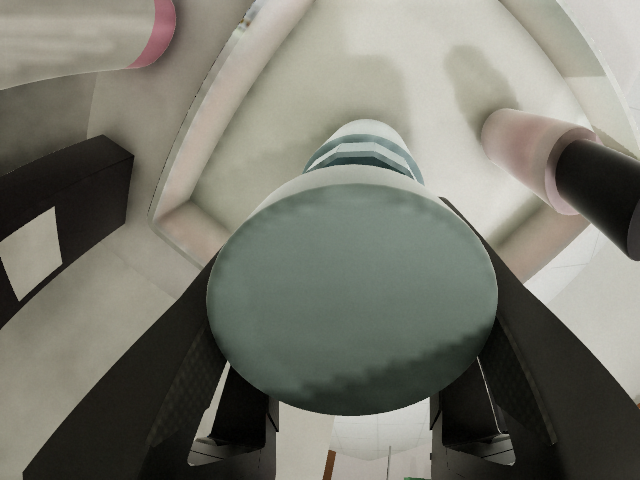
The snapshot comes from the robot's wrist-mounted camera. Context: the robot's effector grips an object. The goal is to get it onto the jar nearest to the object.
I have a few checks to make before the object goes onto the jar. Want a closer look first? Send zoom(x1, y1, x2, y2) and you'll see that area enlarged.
zoom(210, 80, 530, 400)
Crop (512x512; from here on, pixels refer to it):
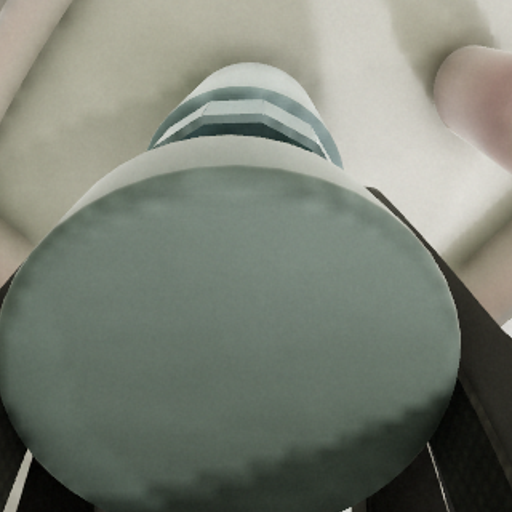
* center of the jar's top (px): [237, 220]
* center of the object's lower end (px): [226, 321]
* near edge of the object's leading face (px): [251, 133]
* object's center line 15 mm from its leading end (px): [228, 414]
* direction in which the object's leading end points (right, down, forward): [0.08, -0.41, 0.91]
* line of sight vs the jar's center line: 25°
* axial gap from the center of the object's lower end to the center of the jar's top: 26.6 mm
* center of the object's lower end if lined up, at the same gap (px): [221, 319]
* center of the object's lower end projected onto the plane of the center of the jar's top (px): [240, 221]
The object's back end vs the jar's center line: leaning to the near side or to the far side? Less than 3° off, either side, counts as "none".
near side
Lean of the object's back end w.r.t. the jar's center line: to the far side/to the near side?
near side
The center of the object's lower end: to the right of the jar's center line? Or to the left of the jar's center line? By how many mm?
right, 0.5 mm
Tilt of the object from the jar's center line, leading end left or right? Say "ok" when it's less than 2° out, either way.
left
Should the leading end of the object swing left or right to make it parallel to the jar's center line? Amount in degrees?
right, 6°
